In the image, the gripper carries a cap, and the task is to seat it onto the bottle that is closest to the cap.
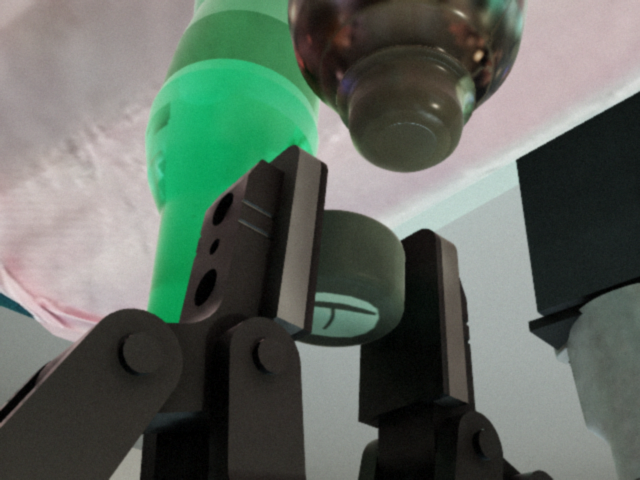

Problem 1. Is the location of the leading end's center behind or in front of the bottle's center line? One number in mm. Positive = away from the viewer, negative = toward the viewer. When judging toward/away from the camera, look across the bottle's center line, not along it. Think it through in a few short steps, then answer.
Leading end at [334, 250], bottle at [405, 145]
Gap along the axis ≈ 27.6 mm
Pushed straight on, it lands at [341, 152]
Its miss has a component of 8.8 px away from the viewer
Scale that way ≈ 3.1 px/mm
Offset = 8.8 / 3.1 = 2.8 mm
Answer: 2.8
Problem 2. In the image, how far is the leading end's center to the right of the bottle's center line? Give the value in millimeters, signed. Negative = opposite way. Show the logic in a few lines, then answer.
Leading end at [334, 250], bottle at [405, 145]
Gap along the axis ≈ 27.6 mm
Pushed straight on, it lands at [341, 152]
Its miss has a component of 63.2 px to the left
Scale that way ≈ 4.41 px/mm
Offset = 63.2 / 4.41 = 14.3 mm
Answer: -14.3
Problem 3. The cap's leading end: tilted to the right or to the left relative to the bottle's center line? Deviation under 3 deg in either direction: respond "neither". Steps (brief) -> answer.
Leading end at [334, 250]
10 mm back along its center line: [331, 292]
If it were straight, that would be at [331, 292]
The difference has a component of 0.6 px to the right
At about 5.11 px/mm, that's 0.6 / 5.11 = 0.1 mm
Its rear end leans asin(0.1 / 10) = 1° that way, so its leading end points to the left
Answer: neither
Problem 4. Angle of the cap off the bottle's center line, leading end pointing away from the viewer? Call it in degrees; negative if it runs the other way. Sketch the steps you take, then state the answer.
Leading end at [334, 250]
10 mm back along its center line: [331, 292]
If it were straight, that would be at [331, 292]
The difference has a component of 0.1 px toward the viewer
At about 2.67 px/mm, that's 0.1 / 2.67 = 0.0 mm
Its rear end leans asin(0.0 / 10) = 0° that way
Answer: 0
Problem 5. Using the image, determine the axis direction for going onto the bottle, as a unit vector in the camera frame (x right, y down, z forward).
[0.08, -0.81, 0.59]
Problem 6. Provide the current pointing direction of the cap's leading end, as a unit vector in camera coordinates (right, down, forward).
[0.06, -0.81, 0.59]
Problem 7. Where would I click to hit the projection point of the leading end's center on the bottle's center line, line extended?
[405, 245]
